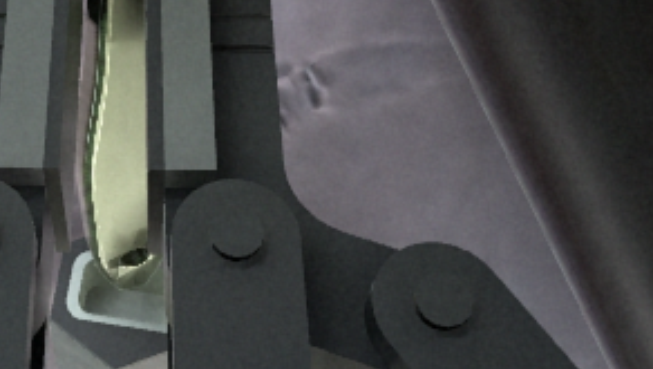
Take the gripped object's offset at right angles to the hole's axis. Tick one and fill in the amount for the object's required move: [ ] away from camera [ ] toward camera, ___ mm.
Toward camera, 2.0 mm
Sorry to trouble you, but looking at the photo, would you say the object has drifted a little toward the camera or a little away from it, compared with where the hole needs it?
away
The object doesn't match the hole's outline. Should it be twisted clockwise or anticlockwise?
clockwise
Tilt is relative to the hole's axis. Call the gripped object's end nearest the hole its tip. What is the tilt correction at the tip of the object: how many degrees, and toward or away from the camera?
5° away from the camera
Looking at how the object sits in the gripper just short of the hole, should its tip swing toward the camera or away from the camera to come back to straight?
Its tip should swing 5° away from the camera.
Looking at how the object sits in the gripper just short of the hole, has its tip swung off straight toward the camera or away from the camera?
Its tip has swung 5° toward the camera.
